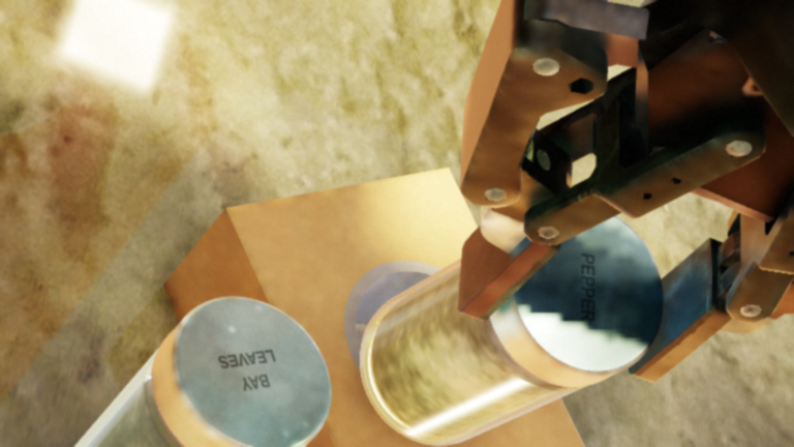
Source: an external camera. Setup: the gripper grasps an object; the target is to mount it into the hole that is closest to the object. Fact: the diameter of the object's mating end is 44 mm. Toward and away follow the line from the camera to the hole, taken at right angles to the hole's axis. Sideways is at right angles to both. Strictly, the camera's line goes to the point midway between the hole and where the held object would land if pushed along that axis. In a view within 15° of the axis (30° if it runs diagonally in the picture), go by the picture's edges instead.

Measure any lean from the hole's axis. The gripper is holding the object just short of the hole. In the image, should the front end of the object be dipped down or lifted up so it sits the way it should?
down
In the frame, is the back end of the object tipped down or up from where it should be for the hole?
down
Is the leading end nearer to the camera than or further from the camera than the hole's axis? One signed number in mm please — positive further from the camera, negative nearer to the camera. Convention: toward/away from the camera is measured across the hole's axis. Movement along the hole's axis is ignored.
-17.5
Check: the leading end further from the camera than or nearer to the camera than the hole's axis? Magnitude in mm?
17.5 mm nearer
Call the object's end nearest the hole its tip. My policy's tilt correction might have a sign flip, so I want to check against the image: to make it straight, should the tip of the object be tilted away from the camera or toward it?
The tip should be tilted toward the camera.
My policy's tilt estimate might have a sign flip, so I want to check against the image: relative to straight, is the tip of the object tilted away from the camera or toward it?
The tip is tilted away from the camera.
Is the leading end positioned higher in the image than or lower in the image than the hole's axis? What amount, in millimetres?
5.2 mm lower
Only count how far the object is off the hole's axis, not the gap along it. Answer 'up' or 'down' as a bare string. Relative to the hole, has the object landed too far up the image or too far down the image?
down
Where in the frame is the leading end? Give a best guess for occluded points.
[428, 369]
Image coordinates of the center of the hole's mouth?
[428, 342]
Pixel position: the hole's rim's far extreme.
[471, 300]
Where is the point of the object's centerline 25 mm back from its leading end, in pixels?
[468, 348]
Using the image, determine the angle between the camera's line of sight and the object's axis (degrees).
29
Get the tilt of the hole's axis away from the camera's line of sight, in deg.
41
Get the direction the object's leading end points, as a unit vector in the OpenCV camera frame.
[-0.42, 0.27, 0.87]
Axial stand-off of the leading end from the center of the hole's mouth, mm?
12.2 mm
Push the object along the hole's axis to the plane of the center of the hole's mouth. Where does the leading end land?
[408, 389]
